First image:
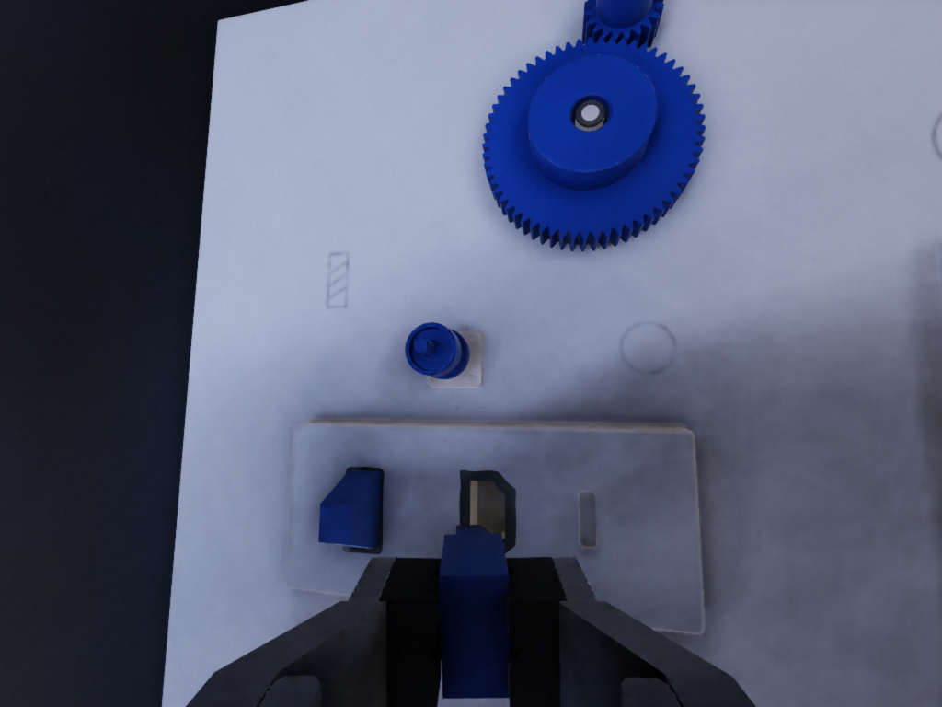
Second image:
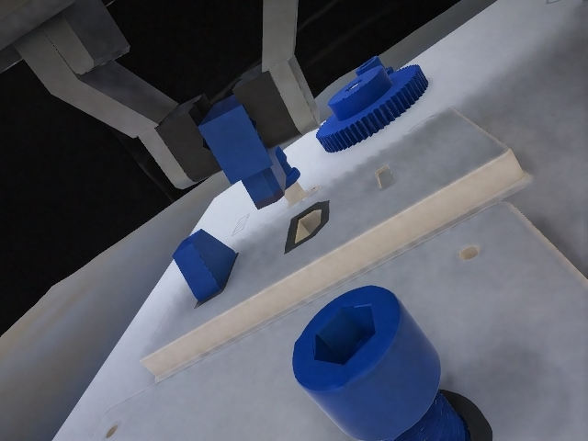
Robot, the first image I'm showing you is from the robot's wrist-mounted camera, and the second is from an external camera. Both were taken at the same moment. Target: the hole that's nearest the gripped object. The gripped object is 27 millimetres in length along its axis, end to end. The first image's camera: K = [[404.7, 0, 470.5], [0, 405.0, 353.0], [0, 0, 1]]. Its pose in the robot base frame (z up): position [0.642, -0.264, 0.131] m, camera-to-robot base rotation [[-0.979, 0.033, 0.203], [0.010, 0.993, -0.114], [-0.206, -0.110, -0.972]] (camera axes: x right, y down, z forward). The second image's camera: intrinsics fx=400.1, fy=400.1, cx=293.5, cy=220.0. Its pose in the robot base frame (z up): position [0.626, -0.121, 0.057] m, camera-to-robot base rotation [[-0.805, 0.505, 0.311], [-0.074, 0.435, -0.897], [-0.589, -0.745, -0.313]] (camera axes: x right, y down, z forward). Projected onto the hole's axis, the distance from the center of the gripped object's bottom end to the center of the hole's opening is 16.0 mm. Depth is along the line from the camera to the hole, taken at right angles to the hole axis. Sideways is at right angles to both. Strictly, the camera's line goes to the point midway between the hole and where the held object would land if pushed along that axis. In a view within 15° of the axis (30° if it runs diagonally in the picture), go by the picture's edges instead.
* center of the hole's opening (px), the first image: (487, 515)
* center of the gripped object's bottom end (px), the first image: (474, 559)
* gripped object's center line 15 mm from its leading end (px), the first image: (474, 596)
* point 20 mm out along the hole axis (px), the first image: (472, 539)
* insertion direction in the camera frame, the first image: [0.21, 0.11, 0.97]
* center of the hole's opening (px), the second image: (307, 222)
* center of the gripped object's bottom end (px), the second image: (272, 190)
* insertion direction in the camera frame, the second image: [0.59, 0.75, 0.31]
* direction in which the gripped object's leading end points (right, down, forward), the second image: [0.43, 0.78, 0.46]
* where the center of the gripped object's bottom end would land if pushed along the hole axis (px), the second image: (305, 232)
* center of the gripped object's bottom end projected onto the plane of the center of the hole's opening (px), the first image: (485, 537)

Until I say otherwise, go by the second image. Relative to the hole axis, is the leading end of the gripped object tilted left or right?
left

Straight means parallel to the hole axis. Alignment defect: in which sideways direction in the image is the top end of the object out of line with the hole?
Right

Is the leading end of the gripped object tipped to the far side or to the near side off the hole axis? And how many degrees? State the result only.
9° to the far side

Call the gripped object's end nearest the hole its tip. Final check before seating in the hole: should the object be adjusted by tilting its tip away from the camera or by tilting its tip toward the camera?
It should be adjusted by tilting its tip 9° toward the camera.

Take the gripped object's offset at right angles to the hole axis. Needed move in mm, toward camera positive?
-5.5 mm

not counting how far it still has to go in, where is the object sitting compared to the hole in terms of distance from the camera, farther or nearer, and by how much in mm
nearer, 5.5 mm
